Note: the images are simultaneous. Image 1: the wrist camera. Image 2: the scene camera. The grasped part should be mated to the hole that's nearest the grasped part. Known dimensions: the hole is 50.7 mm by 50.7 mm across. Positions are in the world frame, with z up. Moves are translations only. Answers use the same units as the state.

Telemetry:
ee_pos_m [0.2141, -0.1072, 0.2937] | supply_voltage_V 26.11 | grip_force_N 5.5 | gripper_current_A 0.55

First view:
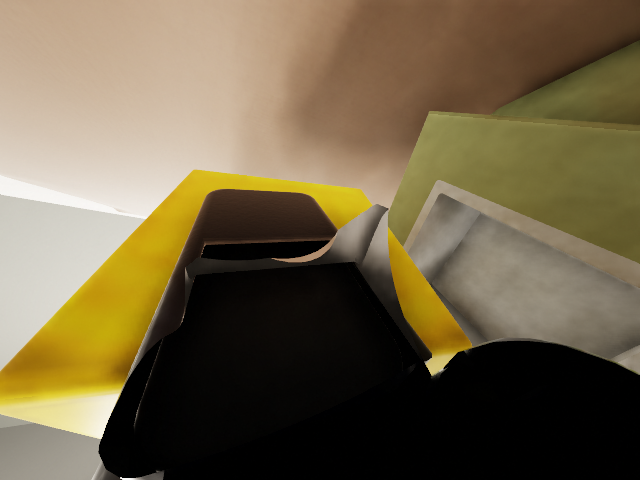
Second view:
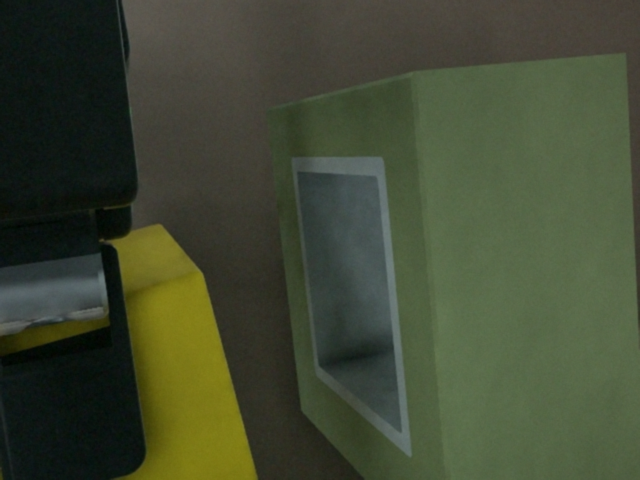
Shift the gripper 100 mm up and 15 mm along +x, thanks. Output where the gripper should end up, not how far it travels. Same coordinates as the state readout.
[0.2291, -0.1072, 0.3937]
